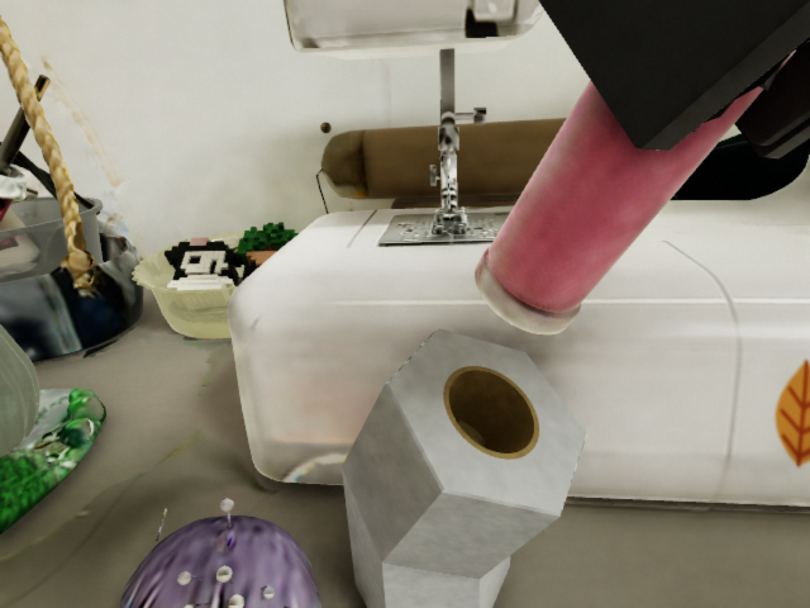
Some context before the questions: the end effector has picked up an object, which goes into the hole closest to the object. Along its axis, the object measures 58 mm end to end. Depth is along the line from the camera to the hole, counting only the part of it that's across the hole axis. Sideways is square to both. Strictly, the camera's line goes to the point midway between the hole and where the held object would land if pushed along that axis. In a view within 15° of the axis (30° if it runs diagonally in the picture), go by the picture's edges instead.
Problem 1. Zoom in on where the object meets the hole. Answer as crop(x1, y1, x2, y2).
crop(200, 40, 700, 540)
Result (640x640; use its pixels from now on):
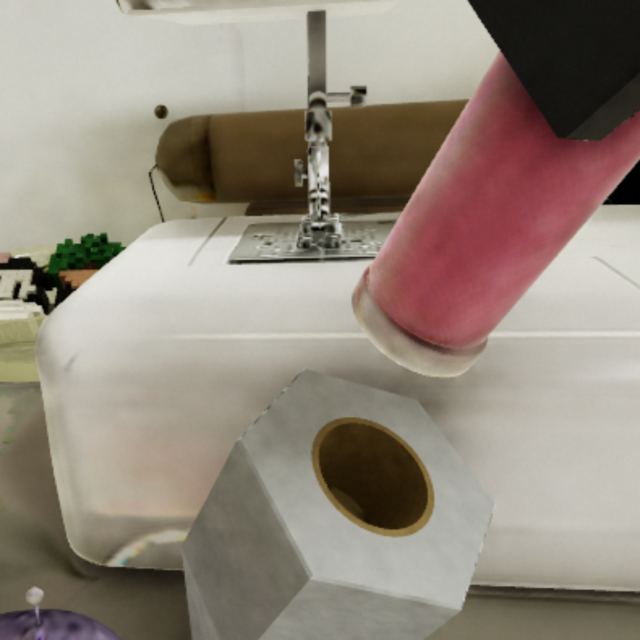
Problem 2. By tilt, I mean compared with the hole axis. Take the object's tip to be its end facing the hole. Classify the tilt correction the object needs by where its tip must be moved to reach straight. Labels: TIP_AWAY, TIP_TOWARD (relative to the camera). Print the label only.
TIP_TOWARD
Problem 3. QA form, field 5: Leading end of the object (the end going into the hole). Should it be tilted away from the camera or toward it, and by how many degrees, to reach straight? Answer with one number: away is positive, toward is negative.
-2°
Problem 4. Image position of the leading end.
(412, 325)
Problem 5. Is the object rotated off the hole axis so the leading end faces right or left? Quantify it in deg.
Left, 1 degree
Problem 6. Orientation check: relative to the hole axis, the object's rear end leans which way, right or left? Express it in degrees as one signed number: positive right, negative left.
1
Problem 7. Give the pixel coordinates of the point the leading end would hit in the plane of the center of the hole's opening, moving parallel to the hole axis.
(322, 455)
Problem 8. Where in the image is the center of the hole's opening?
(373, 472)
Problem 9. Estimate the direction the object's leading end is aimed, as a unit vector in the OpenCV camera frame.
[-0.34, 0.67, 0.66]
